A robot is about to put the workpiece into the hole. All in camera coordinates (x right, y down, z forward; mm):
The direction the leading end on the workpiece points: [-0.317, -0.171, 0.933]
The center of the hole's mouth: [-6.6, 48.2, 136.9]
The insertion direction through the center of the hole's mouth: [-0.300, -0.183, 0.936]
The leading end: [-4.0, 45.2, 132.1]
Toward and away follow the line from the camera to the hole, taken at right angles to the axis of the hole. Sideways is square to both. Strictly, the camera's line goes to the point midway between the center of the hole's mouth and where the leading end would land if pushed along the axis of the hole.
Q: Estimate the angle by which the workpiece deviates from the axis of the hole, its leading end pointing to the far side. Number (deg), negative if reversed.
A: 0.1
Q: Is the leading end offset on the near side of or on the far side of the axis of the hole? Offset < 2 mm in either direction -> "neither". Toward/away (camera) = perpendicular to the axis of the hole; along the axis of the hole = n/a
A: Near side
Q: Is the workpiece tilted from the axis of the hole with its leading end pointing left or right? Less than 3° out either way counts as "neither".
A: neither
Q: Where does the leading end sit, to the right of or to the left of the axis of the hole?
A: Right
